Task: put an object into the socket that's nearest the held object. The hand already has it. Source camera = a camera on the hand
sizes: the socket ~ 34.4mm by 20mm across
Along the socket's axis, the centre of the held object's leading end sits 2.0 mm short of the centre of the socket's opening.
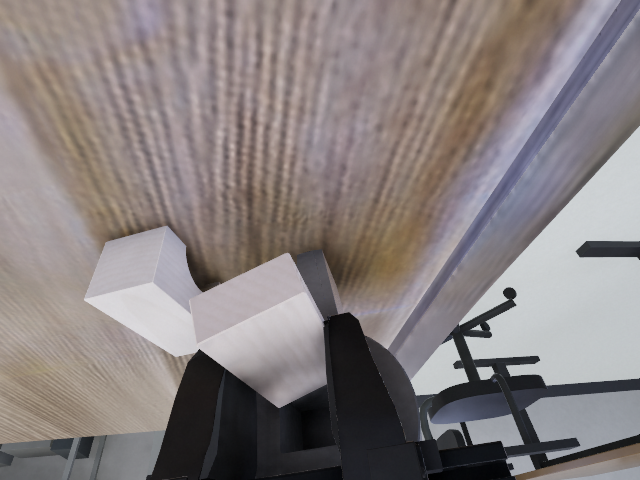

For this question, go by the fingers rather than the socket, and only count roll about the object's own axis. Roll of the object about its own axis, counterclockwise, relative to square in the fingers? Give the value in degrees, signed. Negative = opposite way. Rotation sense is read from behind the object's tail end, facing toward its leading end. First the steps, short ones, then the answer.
Across its leading end, its midline runs from (273, 390) to (341, 355)
Square in the fingers, that would run from (271, 379) to (344, 365)
So it's rolled about 16° counterclockwise
Answer: 16
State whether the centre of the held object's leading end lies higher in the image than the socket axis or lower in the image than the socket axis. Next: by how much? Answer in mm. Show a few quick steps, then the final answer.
Leading end at (307, 372), socket at (325, 414)
Gap along the axis ≈ 2.0 mm
Pushed straight in, it lands at (309, 374)
Its miss has a component of 40.8 px up in the image
Scale that way ≈ 2.85 px/mm
Offset = 40.8 / 2.85 = 14.3 mm
Answer: Higher, 14.3 mm
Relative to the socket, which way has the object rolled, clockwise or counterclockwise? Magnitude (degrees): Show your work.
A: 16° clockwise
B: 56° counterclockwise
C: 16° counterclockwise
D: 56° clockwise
Across its leading end, its midline runs from (273, 390) to (341, 355)
Matched to the socket, that would run from (271, 379) to (344, 365)
So it's rolled about 16° counterclockwise
Answer: C
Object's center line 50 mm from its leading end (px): (259, 313)
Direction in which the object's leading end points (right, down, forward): [0.24, 0.61, 0.76]
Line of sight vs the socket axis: 18°
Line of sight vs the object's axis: 24°
